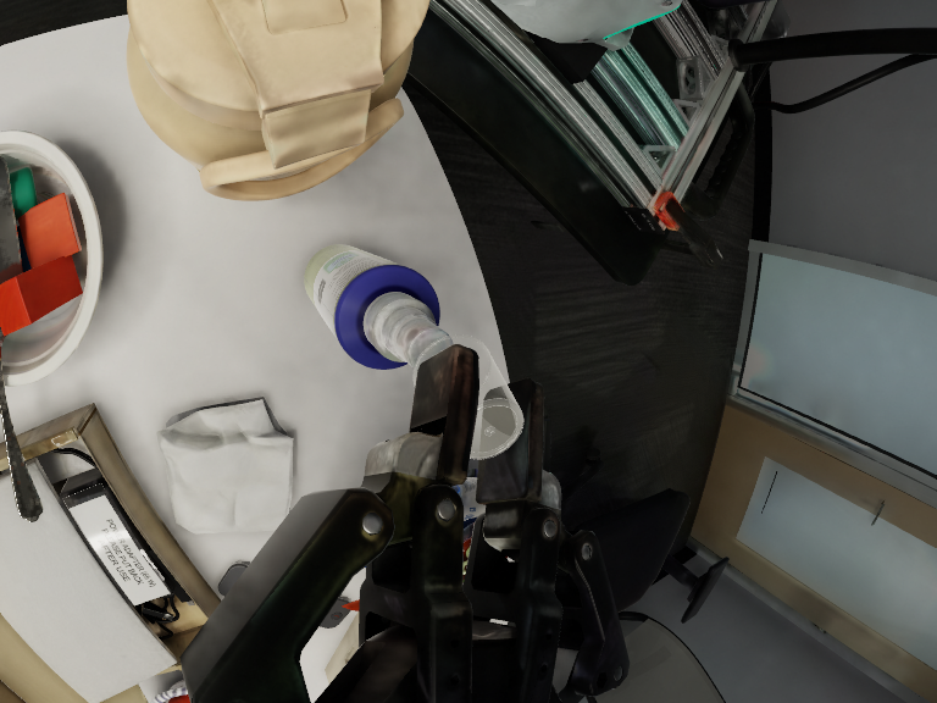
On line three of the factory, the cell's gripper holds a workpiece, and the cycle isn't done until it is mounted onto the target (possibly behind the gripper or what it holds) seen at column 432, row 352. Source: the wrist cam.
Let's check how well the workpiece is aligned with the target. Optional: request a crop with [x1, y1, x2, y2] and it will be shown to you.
[390, 270, 570, 450]
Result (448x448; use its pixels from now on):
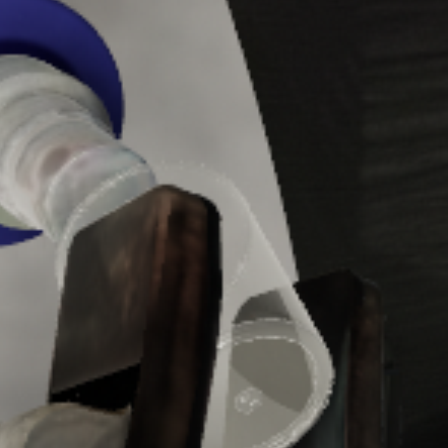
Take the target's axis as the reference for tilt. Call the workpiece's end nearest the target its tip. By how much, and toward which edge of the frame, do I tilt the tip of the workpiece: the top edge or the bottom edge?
10° toward the bottom edge
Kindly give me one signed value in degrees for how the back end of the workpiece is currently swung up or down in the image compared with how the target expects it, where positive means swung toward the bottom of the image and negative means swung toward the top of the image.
+10°
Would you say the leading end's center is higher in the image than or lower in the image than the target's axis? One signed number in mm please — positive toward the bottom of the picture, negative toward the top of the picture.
1.9
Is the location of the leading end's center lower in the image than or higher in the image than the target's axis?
Lower
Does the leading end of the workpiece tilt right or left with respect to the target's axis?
Right
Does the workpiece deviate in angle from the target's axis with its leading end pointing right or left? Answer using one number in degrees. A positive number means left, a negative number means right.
-6
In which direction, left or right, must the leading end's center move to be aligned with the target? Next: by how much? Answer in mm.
Left, 1.0 mm
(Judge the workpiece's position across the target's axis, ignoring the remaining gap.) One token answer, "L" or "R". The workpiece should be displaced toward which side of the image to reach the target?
L
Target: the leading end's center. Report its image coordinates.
(155, 251)
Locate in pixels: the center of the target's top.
(104, 205)
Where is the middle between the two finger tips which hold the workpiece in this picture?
(231, 256)
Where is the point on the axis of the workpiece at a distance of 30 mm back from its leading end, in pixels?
(240, 386)
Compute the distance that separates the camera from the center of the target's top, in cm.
16.2 cm
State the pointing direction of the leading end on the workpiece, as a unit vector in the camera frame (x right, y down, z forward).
[-0.34, -0.47, 0.81]
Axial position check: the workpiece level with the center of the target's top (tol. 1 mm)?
No
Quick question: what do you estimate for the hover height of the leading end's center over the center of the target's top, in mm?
15.3 mm
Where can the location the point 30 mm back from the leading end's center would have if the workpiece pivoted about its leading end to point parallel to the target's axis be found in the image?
(269, 339)
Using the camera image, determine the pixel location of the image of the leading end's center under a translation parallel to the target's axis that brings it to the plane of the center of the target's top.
(111, 216)
